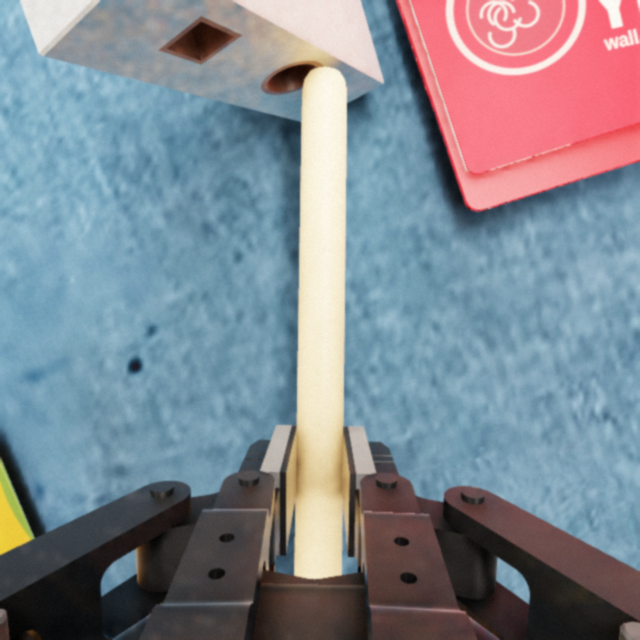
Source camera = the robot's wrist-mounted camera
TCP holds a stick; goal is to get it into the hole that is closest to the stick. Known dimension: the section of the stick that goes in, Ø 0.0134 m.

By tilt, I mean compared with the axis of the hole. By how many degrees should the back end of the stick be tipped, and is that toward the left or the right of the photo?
18°, toward the right.

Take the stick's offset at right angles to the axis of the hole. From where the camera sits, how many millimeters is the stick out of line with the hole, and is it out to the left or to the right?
10 mm, to the right

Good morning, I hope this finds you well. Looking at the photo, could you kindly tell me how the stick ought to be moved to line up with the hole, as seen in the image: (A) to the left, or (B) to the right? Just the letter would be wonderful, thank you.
A
